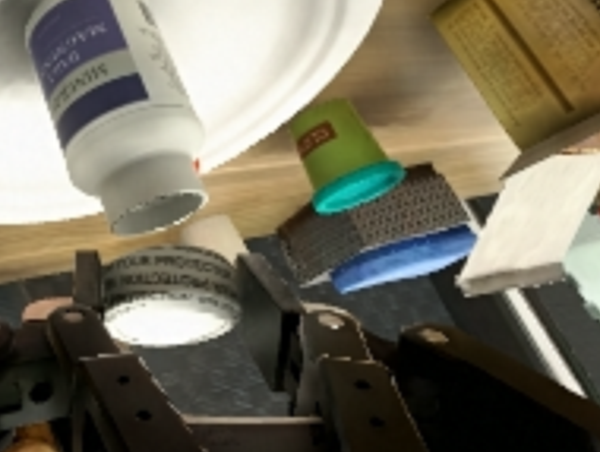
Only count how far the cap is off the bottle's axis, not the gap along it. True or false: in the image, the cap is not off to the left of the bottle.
False

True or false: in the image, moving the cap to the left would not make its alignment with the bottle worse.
False

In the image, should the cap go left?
No

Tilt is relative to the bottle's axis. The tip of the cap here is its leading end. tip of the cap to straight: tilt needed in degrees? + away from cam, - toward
-14°

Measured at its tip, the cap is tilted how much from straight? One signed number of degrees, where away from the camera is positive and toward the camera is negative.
+14°

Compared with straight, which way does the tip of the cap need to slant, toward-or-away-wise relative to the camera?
Toward the camera

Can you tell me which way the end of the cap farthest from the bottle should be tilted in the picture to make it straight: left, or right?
Right

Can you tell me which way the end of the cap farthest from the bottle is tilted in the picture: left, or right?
Left

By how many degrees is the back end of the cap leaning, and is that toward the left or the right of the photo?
12°, toward the left.
